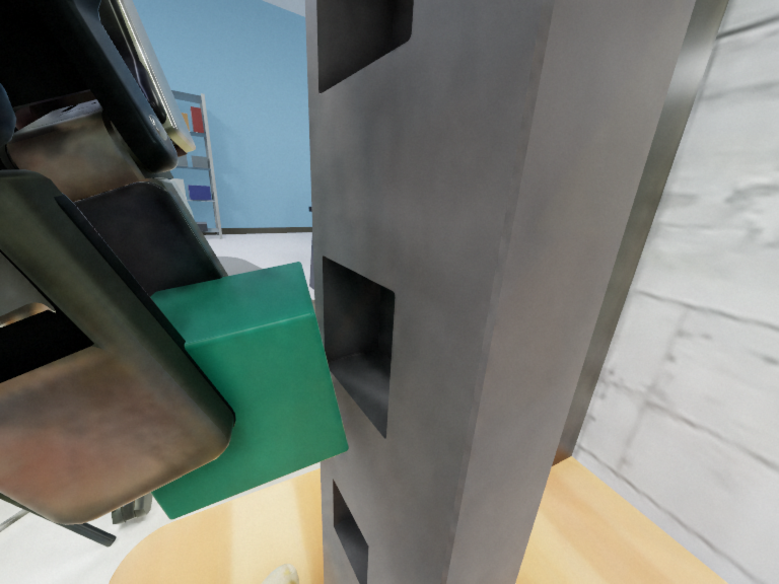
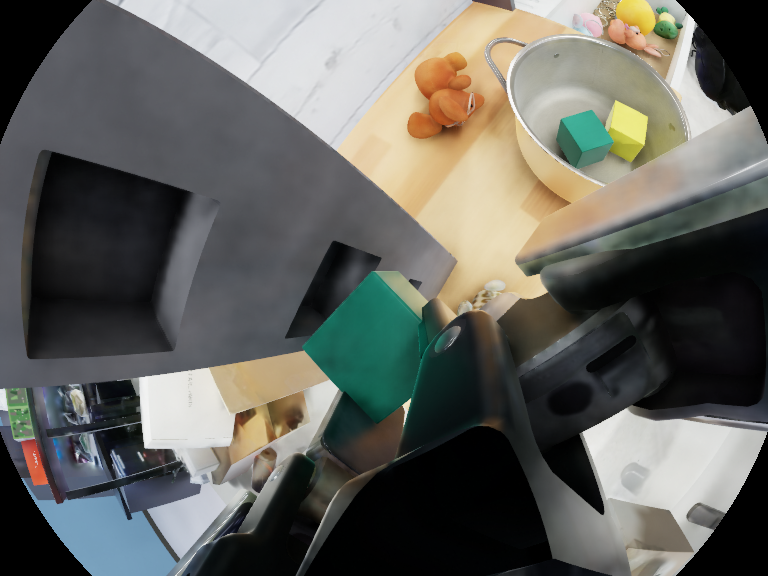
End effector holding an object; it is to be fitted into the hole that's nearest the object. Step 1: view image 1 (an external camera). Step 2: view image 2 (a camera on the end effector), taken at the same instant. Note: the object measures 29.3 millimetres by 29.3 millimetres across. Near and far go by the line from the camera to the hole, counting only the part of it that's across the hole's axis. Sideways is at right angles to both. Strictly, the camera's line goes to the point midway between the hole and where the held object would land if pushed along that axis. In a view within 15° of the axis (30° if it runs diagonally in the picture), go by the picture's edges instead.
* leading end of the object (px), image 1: (322, 345)
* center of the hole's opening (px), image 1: (350, 337)
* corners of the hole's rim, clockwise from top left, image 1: (322, 255), (395, 292), (386, 440), (324, 364)
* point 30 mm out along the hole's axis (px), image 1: (186, 379)
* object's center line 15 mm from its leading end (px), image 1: (245, 367)
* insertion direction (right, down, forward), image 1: [0.82, -0.14, 0.55]
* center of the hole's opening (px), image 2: (337, 294)
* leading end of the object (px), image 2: (353, 304)
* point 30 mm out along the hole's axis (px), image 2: (416, 351)
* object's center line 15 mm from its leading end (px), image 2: (388, 341)
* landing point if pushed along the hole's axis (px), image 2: (338, 293)
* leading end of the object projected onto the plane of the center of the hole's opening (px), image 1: (351, 338)

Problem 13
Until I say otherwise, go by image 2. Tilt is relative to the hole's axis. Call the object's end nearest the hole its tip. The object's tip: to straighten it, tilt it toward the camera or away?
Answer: Away, by 15°.

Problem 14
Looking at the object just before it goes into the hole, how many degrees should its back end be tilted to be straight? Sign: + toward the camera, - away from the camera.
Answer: +15°

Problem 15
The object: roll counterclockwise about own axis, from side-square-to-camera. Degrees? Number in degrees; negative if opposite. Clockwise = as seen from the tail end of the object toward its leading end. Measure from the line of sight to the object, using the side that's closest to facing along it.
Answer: 20

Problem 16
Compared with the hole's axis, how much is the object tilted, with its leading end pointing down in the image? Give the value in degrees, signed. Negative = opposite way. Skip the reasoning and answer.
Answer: -11

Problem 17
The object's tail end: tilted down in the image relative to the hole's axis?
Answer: yes

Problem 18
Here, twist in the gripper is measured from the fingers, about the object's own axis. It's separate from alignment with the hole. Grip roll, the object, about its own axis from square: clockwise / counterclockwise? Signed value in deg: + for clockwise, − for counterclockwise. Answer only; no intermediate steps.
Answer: 1
